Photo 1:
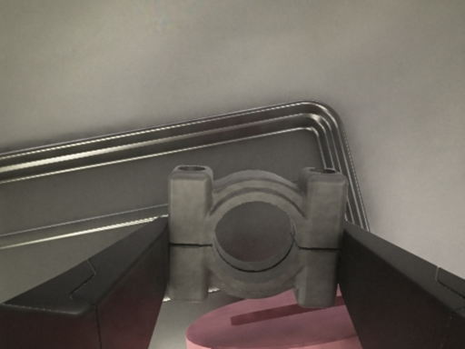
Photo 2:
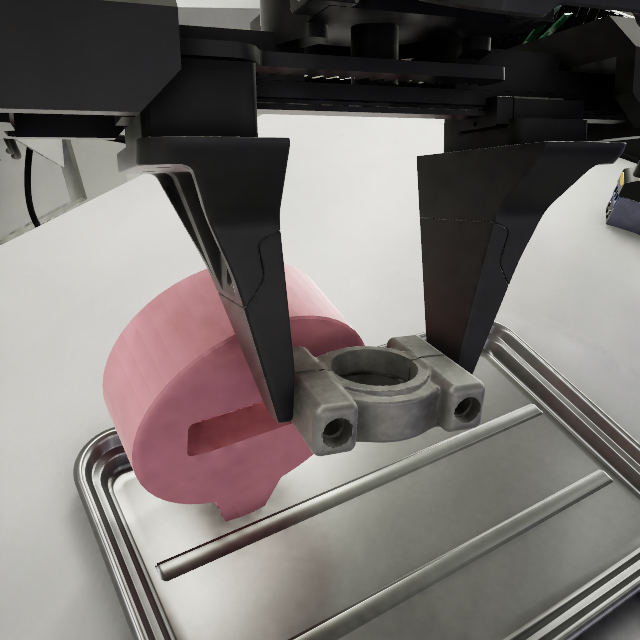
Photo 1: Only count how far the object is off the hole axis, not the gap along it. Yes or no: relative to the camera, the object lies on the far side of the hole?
No
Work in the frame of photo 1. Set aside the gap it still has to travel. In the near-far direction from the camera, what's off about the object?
It's too near the camera.
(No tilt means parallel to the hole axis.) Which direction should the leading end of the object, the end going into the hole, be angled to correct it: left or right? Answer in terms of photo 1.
right
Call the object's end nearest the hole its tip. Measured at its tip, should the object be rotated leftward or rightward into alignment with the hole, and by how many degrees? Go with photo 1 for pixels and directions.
Rightward, 13°
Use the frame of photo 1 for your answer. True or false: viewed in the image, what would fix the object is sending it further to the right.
True
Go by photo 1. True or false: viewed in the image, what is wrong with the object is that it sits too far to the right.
False
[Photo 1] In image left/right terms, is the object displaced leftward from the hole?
Yes
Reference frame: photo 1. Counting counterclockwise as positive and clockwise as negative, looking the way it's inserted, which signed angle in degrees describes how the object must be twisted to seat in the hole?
3°
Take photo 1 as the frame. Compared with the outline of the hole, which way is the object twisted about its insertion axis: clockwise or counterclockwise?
It's twisted clockwise.
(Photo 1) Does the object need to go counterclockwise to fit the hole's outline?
Yes
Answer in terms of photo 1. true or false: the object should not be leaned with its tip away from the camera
true
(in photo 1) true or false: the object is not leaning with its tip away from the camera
false
